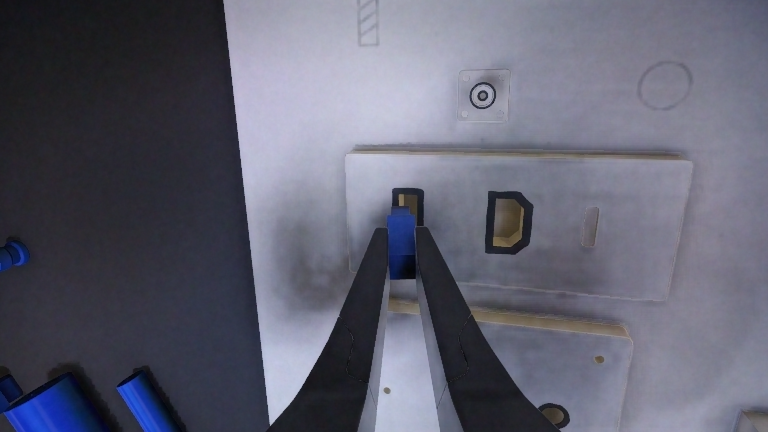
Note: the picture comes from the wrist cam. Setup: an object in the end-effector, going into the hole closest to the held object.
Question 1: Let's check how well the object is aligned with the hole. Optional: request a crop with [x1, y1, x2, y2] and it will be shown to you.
[320, 150, 450, 280]
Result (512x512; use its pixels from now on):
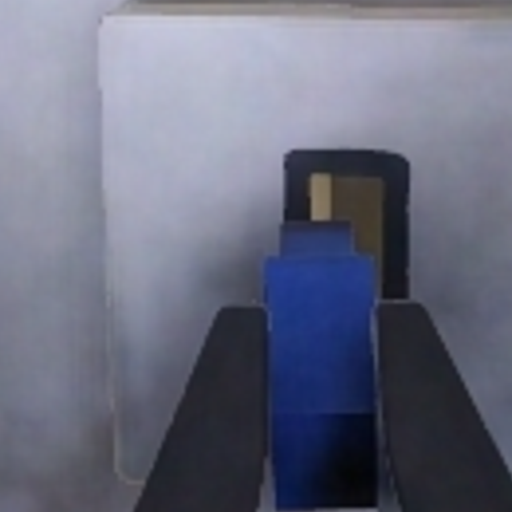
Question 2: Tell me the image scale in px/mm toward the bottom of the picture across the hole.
9.8
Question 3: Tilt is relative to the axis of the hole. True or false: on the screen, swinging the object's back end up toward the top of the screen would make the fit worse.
False
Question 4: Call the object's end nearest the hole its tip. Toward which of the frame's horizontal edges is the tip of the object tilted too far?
Toward the top edge
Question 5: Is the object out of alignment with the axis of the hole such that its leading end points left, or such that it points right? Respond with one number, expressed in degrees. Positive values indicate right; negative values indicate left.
-13
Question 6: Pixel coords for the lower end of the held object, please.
(318, 304)
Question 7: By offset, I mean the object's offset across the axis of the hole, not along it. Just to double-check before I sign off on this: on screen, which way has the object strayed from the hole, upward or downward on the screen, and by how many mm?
Downward, 2.4 mm
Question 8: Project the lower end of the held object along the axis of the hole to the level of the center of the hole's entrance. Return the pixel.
(324, 294)
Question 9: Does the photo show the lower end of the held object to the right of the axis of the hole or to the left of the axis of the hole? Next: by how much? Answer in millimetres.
Left, 2.0 mm
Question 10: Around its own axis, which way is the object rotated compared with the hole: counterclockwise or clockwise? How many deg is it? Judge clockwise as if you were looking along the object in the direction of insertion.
0°
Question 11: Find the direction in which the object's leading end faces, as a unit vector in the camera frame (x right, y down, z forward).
[0.01, -0.48, 0.88]
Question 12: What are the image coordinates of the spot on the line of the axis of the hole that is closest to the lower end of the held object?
(339, 282)
